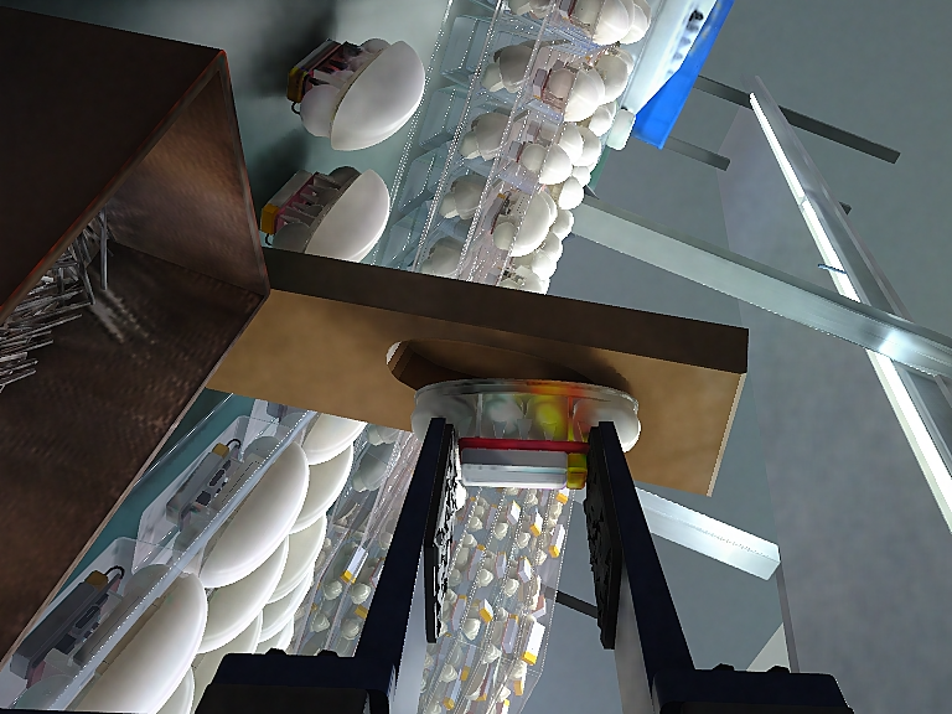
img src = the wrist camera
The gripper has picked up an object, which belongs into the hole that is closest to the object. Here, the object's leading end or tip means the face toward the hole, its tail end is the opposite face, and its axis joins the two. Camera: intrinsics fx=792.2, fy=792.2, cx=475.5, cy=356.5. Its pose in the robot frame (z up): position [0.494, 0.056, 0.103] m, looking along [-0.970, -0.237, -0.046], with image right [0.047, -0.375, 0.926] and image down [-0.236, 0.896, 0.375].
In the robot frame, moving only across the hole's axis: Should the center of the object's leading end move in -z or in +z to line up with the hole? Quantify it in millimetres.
-z, 11.0 mm
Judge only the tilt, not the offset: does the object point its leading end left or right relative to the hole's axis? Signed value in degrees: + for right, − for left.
-15
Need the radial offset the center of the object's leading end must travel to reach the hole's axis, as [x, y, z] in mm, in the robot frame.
[-4.4, 3.1, -11.0]
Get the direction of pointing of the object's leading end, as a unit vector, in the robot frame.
[-0.41, -0.87, -0.26]
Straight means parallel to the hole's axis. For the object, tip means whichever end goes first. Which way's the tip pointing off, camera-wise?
Toward the camera.
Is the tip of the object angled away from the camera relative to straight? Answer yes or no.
no
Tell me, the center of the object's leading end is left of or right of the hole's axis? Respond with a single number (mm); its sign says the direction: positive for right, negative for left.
11.1
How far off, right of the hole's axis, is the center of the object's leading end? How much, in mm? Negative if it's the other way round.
11.1
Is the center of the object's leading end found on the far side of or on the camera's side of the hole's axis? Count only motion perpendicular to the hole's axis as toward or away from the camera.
Camera's side
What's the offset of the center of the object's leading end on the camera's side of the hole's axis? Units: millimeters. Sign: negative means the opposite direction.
5.2
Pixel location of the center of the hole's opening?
x=490, y=380
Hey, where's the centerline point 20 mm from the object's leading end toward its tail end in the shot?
x=523, y=468
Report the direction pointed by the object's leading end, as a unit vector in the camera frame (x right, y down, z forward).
[0.07, -0.78, 0.62]
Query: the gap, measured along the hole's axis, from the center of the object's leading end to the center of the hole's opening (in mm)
8.9 mm
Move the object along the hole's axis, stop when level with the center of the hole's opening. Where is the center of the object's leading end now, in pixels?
x=532, y=382
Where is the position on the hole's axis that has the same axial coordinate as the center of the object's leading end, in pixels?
x=481, y=400
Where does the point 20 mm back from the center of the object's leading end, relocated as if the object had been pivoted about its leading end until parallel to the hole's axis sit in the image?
x=506, y=454
